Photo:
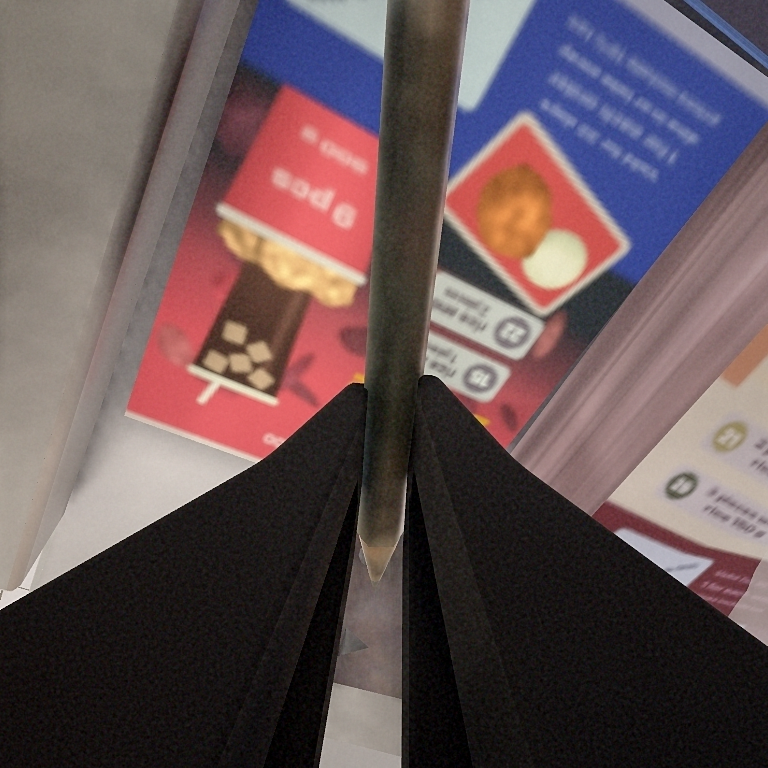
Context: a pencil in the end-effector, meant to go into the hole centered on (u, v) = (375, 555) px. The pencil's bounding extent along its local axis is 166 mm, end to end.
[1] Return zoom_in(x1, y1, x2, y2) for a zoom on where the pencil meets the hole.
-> zoom_in(260, 460, 480, 680)
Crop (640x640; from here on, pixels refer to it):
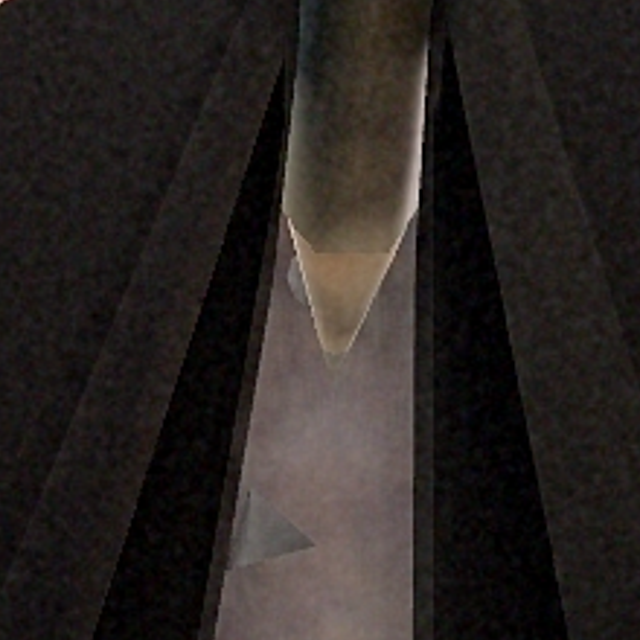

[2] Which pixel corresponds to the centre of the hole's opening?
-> [335, 276]

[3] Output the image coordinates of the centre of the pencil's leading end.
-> [331, 382]

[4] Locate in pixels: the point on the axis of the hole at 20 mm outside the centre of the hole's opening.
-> [352, 63]

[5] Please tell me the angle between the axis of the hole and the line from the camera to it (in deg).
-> 39 degrees

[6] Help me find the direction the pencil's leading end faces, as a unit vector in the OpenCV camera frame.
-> [-0.07, 0.84, 0.53]

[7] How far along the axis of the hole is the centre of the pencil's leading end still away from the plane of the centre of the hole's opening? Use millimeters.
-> 0.4 mm

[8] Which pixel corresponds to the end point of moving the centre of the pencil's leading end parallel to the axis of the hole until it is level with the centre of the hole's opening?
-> [331, 386]

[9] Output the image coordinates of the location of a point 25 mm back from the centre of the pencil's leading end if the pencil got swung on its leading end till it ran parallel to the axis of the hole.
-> [355, 103]

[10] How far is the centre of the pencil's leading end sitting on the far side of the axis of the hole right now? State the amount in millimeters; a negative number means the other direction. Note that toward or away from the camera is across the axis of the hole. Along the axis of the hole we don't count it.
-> -8.7

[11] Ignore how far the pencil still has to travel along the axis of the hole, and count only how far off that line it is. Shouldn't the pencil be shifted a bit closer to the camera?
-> No

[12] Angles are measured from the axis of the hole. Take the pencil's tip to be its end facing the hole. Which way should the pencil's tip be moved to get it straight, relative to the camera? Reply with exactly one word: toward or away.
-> away

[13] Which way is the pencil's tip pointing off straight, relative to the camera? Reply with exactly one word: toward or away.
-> toward

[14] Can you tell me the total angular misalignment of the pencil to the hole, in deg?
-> 2 degrees
